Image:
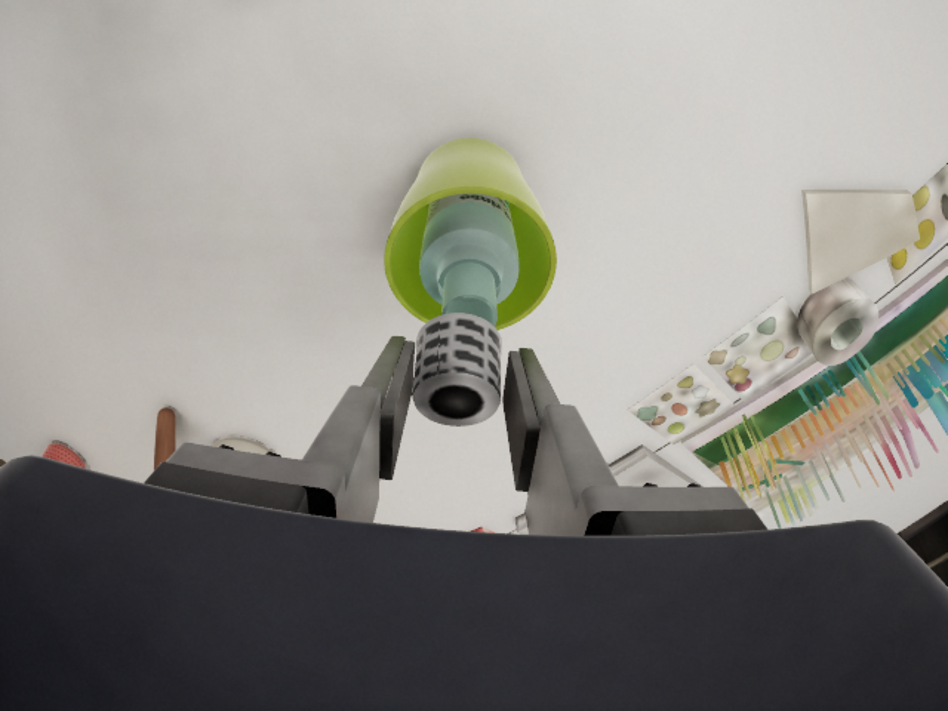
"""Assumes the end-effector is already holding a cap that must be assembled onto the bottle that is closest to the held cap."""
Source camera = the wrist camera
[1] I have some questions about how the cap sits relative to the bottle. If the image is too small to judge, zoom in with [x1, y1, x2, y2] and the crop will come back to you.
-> [370, 220, 590, 440]
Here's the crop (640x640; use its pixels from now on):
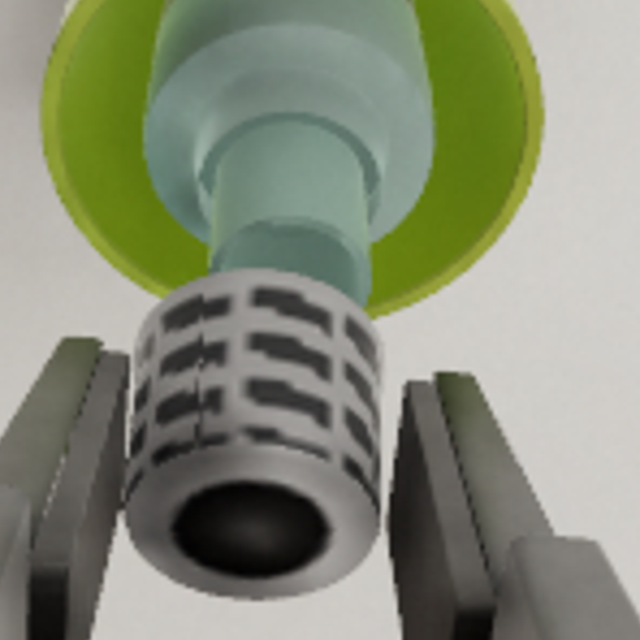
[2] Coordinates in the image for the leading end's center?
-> [259, 363]
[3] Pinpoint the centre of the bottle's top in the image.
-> [289, 283]
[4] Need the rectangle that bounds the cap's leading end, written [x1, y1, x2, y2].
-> [133, 269, 384, 446]
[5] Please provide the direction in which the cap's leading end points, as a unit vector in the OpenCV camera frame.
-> [0.02, -0.72, 0.69]
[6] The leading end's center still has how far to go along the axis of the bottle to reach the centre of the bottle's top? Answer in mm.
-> 21 mm
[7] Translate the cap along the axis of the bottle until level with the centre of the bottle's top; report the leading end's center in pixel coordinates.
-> [262, 249]
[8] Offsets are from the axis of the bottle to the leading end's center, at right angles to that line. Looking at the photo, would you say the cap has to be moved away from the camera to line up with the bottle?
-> Yes
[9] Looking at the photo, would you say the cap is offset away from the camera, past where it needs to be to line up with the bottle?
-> No
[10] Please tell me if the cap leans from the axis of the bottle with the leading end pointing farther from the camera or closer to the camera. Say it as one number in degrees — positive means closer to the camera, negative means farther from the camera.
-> 5
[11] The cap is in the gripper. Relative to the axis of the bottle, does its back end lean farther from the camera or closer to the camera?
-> farther
